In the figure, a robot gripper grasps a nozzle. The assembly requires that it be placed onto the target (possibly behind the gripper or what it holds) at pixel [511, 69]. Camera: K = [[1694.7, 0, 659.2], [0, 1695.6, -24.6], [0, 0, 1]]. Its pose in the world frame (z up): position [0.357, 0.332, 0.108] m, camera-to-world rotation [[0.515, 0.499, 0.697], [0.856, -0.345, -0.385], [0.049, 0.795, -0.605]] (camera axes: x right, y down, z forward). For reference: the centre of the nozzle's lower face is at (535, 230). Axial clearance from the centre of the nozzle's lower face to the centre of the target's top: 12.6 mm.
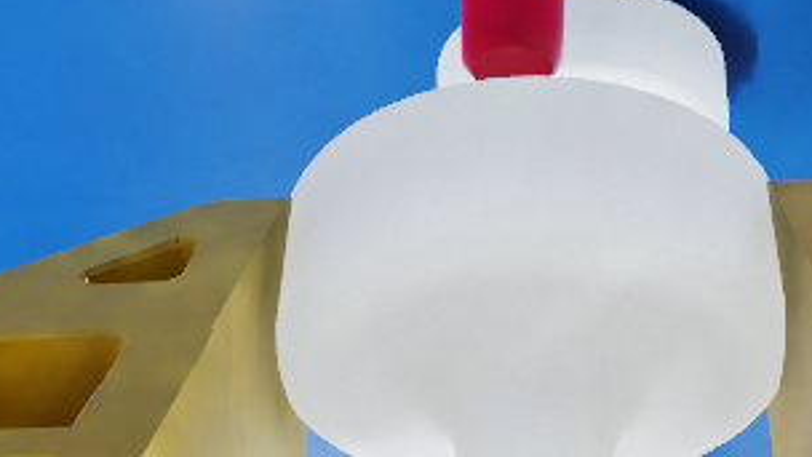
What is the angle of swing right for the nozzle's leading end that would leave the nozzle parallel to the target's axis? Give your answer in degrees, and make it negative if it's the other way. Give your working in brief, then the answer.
Leading end at (535, 230)
10 mm back along its center line: (535, 364)
If it were straight, that would be at (535, 371)
The difference has a component of 0.3 px left
At about 16.08 px/mm, that's 0.3 / 16.08 = 0.0 mm
Its rear end leans asin(0.0 / 10) = 0° that way
Answer: 0

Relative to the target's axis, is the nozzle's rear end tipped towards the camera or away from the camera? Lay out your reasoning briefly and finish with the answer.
If it were straight, the nozzle would be seen about 61° from end-on
It's seen about 55° from end-on
Its rear end leans 61 - 55 = 6° towards the camera, so its leading end points away from the camera
Answer: Towards

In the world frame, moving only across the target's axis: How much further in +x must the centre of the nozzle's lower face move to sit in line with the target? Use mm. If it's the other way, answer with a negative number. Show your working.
Move right ≈ -1.6 mm, along [0.57, 0.82, 0.00]
Move away from the camera ≈ -0.4 mm, along [0.82, -0.57, 0.00]
x: -1.6 × 0.57 + -0.4 × 0.82 = -1.2 mm
Answer: -1.2

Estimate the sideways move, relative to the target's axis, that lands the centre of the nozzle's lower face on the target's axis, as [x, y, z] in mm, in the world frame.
[-1.2, -1.1, 0.0]

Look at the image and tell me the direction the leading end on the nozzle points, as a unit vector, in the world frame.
[0.09, -0.06, -0.99]

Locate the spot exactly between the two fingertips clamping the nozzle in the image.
(534, 255)

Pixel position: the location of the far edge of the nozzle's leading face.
(533, 357)

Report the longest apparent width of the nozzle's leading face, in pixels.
488

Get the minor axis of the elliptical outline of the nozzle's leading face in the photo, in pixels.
283

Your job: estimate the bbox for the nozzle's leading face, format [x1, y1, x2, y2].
[288, 73, 776, 357]

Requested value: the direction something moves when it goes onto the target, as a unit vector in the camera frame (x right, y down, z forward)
[-0.05, -0.79, 0.60]

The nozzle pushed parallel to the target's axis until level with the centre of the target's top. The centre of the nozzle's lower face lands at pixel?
(534, 72)
